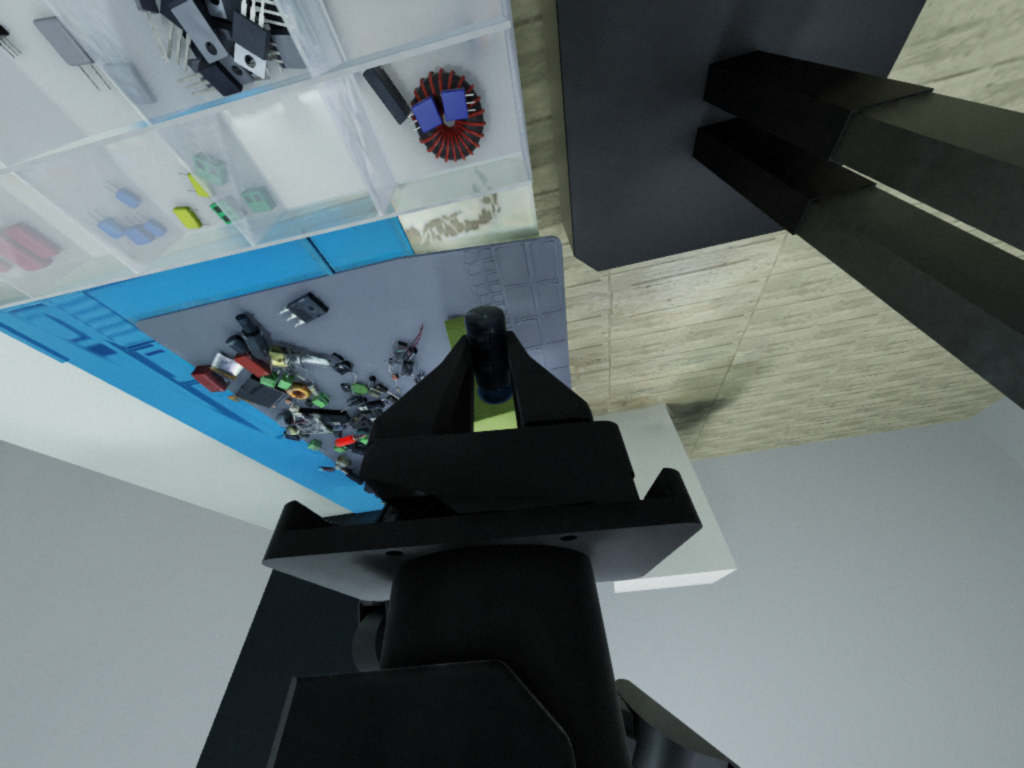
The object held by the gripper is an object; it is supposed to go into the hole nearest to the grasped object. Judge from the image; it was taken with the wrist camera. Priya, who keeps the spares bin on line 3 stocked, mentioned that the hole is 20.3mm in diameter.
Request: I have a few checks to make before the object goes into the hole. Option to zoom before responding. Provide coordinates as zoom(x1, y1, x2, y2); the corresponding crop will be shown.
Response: zoom(390, 280, 580, 470)
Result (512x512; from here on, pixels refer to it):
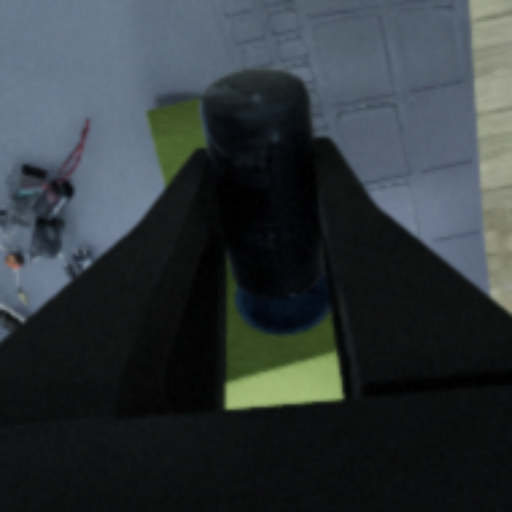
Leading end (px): (280, 272)
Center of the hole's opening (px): (285, 293)
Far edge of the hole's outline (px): (280, 259)
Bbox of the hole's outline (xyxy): [241, 259, 330, 330]
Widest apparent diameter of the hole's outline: 90 px
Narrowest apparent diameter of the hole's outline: 70 px
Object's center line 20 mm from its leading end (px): (267, 189)
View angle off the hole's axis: 39 degrees
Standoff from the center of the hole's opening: 20 mm
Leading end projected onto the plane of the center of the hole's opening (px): (289, 331)
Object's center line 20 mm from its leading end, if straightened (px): (269, 202)

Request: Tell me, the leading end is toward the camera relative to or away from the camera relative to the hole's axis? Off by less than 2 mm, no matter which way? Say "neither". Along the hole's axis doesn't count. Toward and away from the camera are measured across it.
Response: Toward

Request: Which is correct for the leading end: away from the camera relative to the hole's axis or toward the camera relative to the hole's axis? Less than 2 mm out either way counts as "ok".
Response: Toward

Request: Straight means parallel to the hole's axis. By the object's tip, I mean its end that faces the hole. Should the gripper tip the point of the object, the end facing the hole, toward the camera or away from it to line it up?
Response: Away from it

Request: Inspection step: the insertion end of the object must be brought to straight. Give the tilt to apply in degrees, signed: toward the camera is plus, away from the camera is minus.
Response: -11°
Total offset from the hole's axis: 11 mm
